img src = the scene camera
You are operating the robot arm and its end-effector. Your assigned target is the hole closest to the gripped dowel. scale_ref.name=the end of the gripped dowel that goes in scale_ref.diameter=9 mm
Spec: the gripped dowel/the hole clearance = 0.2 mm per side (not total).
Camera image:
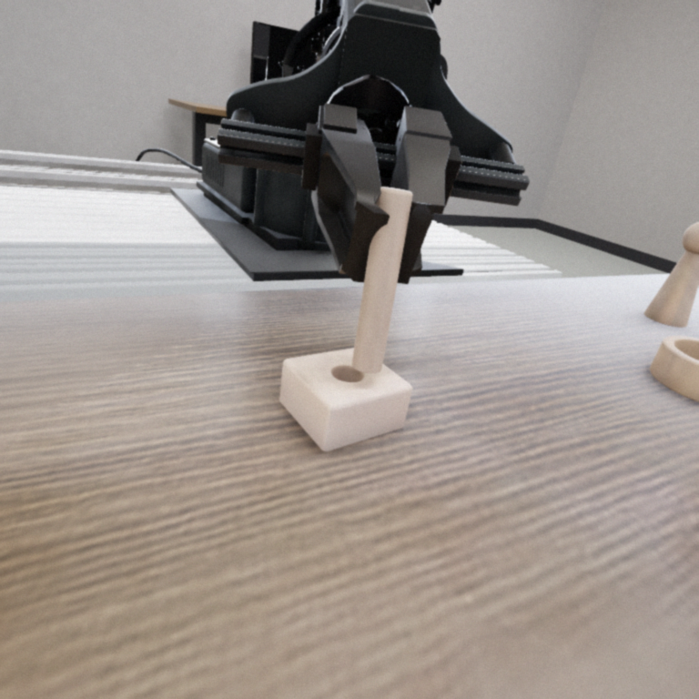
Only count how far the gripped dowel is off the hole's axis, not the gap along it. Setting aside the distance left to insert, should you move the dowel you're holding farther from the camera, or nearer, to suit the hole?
Farther

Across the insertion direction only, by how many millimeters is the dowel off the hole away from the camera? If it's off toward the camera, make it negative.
-3 mm

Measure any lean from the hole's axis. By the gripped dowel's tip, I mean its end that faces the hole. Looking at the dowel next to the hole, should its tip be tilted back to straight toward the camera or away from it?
Its tip should be tilted back away from the camera.

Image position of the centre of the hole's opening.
(347, 372)

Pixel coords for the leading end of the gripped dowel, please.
(366, 367)

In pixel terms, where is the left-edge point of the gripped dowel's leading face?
(351, 364)

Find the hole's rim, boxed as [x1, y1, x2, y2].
[331, 364, 364, 381]

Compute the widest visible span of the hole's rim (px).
33 px

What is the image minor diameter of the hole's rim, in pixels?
16 px

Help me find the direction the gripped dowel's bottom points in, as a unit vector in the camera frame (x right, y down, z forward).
[-0.15, 0.92, 0.36]

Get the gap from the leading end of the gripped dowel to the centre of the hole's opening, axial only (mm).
5 mm

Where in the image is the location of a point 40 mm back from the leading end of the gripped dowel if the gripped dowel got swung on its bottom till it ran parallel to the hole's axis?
(391, 230)

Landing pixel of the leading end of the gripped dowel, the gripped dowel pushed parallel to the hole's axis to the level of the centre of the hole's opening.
(364, 380)

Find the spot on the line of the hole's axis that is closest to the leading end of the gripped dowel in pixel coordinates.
(350, 359)
